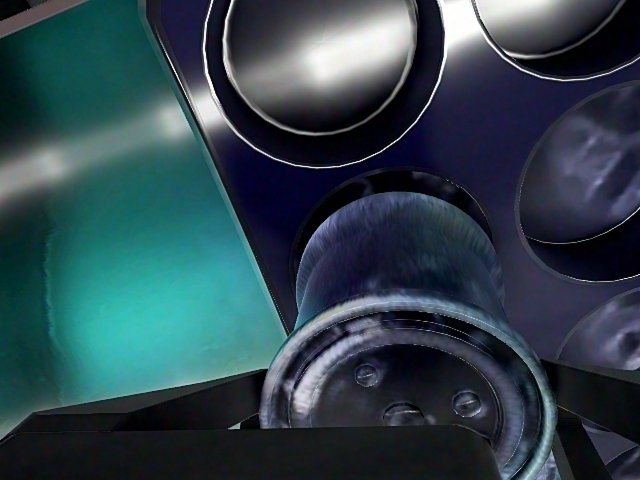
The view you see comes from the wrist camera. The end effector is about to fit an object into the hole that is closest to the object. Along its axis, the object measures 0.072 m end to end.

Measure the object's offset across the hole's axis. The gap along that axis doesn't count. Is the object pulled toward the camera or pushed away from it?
pushed
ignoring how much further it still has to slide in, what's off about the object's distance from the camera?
it's too far
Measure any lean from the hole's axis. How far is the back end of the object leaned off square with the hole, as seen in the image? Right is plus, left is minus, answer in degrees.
-8°
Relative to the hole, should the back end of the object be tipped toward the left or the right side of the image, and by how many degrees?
Toward the right side, 8 degrees
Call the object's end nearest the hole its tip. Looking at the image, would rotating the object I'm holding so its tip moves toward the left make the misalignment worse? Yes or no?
No
